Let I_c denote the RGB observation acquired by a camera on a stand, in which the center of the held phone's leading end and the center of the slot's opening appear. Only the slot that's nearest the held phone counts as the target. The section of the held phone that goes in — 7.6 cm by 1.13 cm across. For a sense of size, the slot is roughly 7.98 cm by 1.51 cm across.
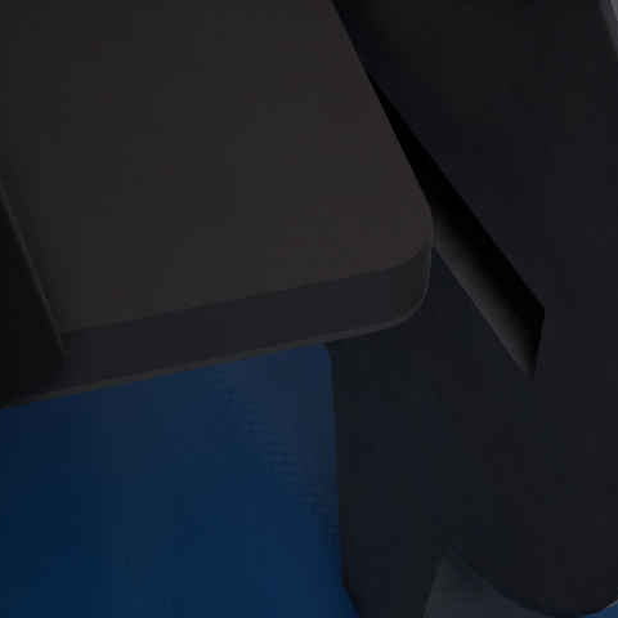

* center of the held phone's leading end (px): (362, 99)
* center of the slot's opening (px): (407, 168)
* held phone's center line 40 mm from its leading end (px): (79, 147)
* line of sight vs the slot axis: 68 degrees
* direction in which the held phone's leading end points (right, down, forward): [0.94, -0.19, 0.28]
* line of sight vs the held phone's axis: 76 degrees
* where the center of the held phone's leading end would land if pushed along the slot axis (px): (411, 87)
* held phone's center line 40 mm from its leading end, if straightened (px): (90, 170)
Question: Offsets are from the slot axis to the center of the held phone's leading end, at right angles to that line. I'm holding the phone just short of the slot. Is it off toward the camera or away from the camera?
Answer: It's off toward the camera.
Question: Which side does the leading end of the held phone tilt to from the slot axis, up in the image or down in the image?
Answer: down
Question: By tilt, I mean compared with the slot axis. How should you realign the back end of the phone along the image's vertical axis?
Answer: Tilt it down
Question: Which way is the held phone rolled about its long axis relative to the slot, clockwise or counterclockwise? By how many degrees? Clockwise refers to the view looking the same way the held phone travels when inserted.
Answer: clockwise, 1 degree
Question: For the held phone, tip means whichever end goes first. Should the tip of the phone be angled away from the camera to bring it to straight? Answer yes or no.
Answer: yes
